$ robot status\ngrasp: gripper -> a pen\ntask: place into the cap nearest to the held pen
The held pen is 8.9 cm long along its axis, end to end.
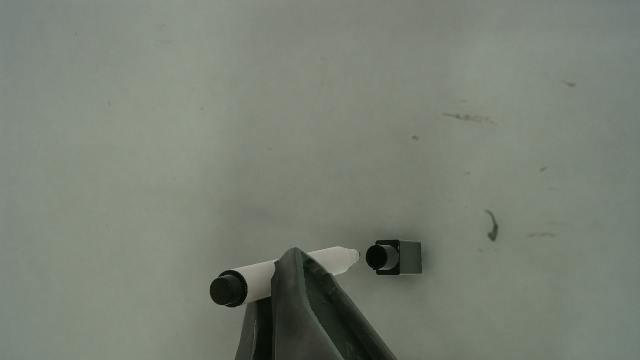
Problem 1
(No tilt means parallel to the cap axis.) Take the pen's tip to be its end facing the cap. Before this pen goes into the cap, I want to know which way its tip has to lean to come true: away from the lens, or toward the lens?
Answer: Toward the lens
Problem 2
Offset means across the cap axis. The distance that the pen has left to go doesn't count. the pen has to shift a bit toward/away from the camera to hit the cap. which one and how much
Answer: toward, 3 mm
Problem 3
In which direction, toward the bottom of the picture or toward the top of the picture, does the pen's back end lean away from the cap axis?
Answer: Down
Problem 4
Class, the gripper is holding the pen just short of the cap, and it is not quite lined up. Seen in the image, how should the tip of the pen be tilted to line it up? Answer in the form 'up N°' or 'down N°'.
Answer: down 6°
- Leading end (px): (358, 254)
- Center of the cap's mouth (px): (376, 257)
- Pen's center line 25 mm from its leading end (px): (330, 261)
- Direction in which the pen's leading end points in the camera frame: [0.43, 0.01, 0.90]
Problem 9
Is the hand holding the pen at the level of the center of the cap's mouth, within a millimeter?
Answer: No
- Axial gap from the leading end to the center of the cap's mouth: 9 mm
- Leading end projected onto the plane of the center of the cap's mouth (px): (369, 254)
